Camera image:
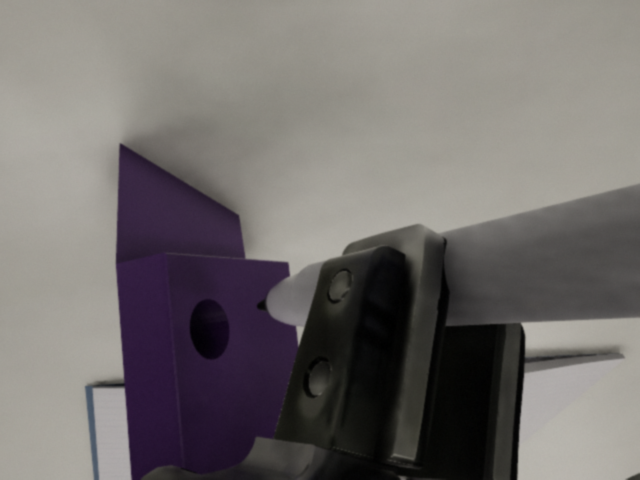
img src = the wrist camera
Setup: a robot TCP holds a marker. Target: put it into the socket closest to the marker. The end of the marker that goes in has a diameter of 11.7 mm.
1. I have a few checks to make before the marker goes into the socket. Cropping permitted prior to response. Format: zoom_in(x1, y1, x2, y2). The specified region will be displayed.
zoom_in(150, 200, 370, 420)
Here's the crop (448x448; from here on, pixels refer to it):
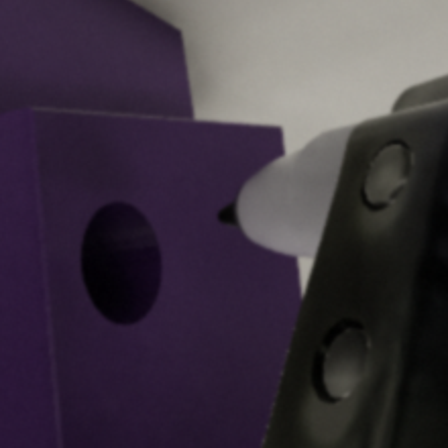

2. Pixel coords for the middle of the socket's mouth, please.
(123, 262)

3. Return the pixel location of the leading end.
(227, 215)

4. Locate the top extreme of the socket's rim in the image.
(115, 201)

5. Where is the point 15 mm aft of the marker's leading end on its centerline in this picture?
(288, 206)

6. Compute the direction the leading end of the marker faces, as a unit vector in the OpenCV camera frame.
[-0.58, 0.16, 0.80]

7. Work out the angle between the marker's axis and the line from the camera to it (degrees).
30.2

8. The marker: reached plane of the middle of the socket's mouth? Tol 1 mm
no

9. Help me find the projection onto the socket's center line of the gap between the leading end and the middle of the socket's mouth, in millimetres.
13.2

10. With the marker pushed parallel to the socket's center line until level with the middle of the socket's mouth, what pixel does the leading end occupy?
(150, 227)

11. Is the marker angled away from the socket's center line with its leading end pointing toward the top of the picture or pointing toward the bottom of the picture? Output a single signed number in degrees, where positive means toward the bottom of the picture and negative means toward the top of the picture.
-0.8

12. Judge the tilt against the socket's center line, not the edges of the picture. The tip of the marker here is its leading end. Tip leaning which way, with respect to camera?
Away from the camera.

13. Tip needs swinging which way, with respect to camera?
Toward the camera.

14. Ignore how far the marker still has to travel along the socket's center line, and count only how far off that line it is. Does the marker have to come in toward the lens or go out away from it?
in

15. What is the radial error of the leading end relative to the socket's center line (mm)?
7.9
